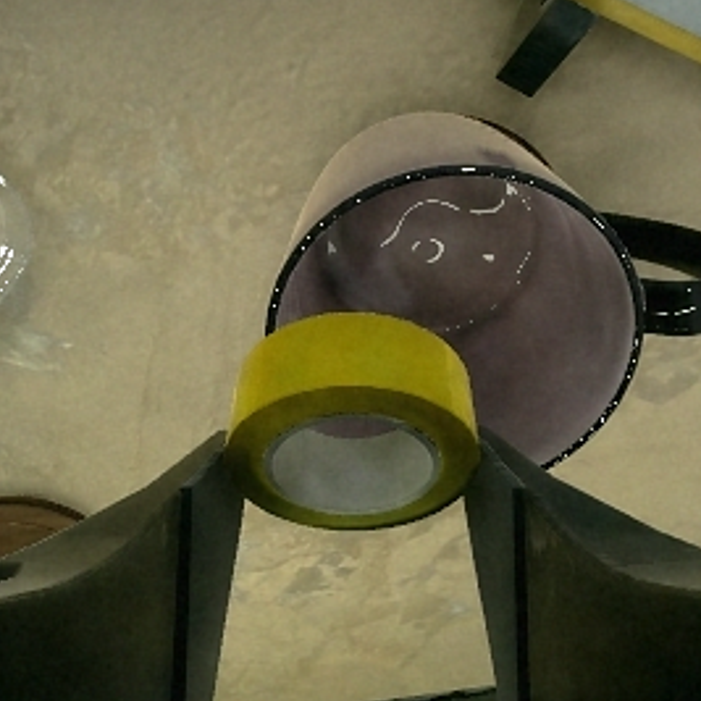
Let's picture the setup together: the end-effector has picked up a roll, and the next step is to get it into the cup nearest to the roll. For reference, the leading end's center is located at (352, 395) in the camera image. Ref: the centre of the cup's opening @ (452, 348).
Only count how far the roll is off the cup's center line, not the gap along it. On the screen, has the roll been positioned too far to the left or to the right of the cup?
It has been positioned too far to the left.
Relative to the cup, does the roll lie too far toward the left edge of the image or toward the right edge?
It lies too far toward the left edge.
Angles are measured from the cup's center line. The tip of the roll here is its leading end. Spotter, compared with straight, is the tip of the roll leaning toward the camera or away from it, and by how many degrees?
Toward the camera, 17°
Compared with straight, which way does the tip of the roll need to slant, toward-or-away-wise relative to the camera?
Away from the camera
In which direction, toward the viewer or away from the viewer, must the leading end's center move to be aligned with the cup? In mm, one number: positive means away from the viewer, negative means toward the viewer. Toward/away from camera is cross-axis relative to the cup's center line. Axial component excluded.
+7
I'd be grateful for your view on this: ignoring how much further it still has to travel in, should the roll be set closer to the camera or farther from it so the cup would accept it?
farther
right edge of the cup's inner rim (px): (633, 329)
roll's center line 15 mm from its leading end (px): (352, 457)
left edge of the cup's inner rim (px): (278, 367)
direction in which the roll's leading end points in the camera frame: [0.00, -0.70, 0.72]
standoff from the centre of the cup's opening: 26 mm
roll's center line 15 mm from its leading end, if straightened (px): (351, 440)
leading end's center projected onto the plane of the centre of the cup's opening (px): (354, 334)
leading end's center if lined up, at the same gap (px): (467, 411)
